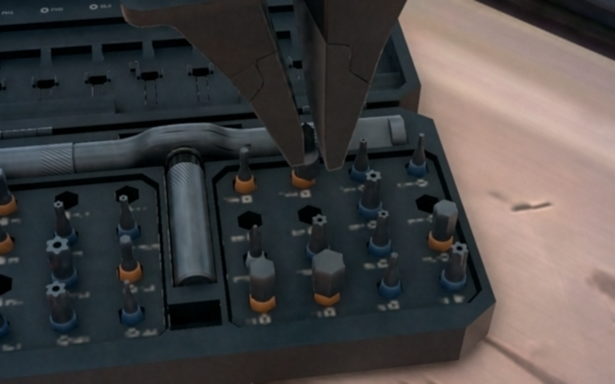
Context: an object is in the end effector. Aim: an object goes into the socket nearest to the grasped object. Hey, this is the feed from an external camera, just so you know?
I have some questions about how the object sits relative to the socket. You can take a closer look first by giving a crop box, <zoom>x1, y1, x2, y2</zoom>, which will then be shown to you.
<zoom>170, 60, 380, 270</zoom>
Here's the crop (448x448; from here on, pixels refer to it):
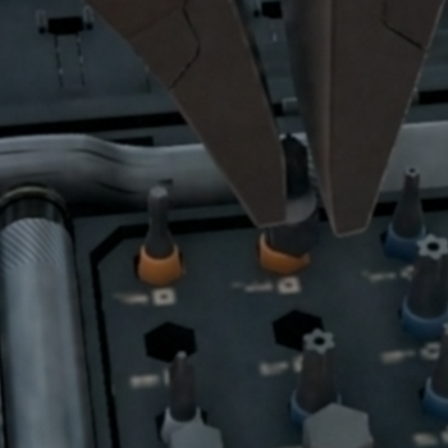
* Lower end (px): (294, 238)
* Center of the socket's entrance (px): (299, 330)
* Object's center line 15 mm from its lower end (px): (291, 182)
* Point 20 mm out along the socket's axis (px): (303, 228)
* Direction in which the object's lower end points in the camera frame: [0.03, 0.46, 0.89]
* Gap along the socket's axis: 15.2 mm
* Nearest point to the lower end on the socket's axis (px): (302, 254)
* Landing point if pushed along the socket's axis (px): (291, 314)

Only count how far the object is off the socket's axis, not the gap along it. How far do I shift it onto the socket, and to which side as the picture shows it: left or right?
1.1 mm to the right

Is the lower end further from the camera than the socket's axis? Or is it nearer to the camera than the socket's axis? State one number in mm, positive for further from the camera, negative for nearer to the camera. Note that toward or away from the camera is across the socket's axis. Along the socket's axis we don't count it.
3.0

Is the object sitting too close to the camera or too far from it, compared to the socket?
Too far

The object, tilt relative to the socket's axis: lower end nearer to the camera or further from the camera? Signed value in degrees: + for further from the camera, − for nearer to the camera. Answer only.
16

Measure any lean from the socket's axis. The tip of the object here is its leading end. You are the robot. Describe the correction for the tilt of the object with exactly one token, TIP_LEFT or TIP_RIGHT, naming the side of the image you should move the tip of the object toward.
TIP_LEFT

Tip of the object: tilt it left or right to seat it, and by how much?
Left by 2°
